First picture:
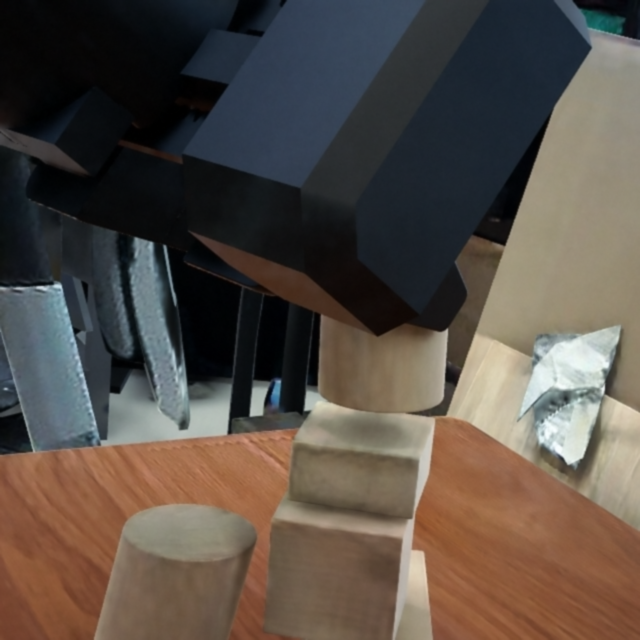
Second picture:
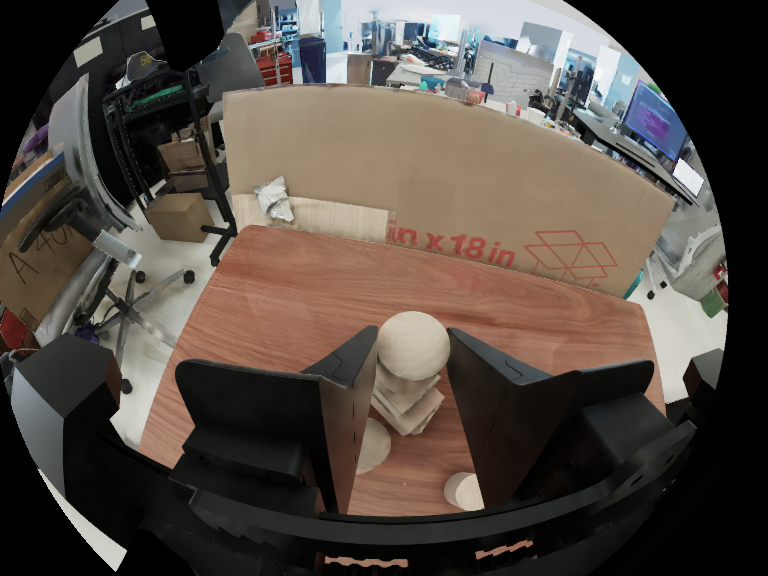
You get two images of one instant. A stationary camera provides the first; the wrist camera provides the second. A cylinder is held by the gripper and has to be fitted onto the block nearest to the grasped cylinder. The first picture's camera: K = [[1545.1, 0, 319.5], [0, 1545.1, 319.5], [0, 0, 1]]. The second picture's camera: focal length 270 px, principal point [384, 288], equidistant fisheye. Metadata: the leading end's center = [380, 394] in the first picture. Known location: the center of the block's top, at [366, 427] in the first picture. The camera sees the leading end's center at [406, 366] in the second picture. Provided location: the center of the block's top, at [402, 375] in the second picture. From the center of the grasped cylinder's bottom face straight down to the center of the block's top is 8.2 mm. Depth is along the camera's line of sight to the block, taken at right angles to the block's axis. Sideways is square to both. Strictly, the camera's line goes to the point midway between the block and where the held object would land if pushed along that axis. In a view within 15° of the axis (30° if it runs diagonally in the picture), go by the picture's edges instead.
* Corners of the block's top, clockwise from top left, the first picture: [316, 399], [436, 417], [420, 458], [291, 439]
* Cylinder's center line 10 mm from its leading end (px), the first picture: [383, 352]
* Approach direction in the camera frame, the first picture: [-0.09, 0.96, 0.27]
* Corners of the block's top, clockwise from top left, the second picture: [361, 372], [403, 338], [441, 377], [401, 415]
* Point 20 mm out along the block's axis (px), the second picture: [408, 363]
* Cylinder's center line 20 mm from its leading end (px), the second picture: [411, 352]
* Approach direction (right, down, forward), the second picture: [-0.07, 0.57, 0.82]
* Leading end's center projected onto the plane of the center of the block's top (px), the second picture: [404, 371]
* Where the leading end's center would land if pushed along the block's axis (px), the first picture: [376, 427]
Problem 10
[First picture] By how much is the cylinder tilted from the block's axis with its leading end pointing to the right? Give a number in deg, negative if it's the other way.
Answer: 2
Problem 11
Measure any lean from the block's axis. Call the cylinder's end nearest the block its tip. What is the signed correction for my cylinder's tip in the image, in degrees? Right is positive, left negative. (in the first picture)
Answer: -2°
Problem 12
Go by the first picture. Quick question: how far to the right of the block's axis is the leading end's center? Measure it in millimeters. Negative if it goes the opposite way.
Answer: 3
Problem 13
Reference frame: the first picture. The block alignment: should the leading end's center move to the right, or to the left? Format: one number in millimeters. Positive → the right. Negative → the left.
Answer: -3
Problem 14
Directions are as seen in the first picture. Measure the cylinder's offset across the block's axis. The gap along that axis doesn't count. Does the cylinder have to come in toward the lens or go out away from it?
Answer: in
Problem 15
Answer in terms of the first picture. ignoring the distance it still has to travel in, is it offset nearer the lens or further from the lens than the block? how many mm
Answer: further from the lens, 1 mm
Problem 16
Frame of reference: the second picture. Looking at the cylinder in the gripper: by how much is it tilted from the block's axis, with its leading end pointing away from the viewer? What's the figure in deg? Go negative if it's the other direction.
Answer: 2
